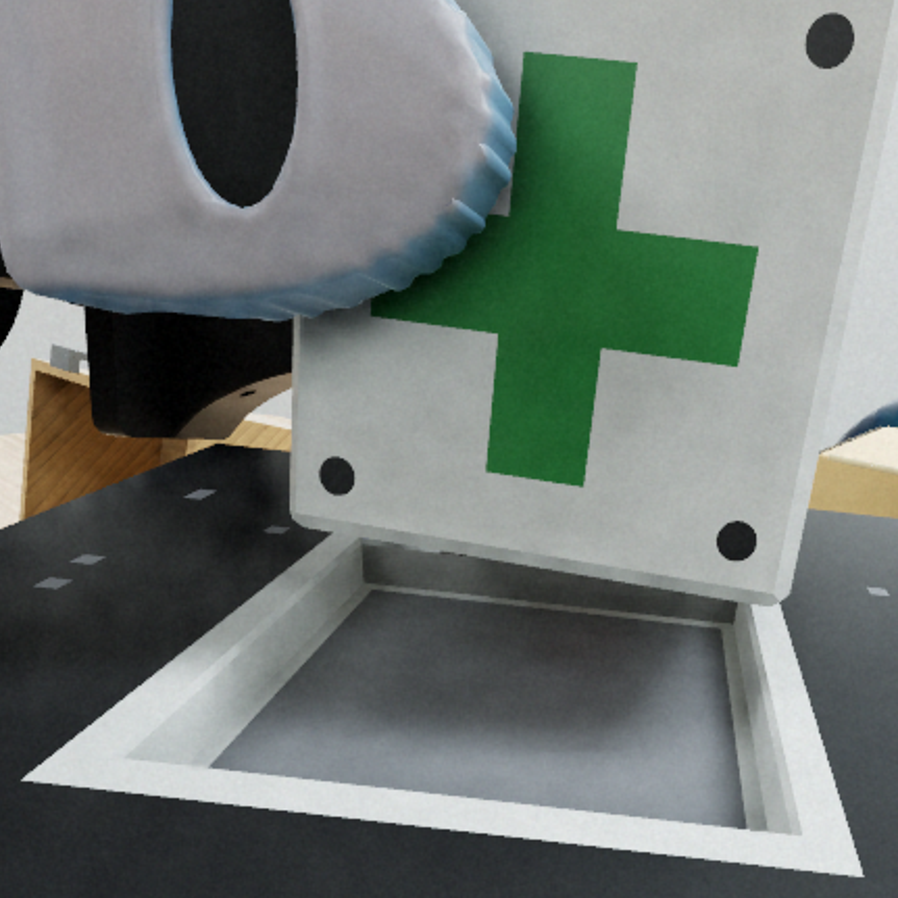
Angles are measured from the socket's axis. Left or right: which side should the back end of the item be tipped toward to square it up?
Left
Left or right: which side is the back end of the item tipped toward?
Right
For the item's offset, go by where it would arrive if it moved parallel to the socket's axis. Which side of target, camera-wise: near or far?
Far.
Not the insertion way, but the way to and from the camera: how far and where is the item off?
19 mm too far from the camera
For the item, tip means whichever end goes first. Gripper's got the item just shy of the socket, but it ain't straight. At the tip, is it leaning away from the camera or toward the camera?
Toward
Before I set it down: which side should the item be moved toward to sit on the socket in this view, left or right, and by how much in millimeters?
Left, 6 millimeters
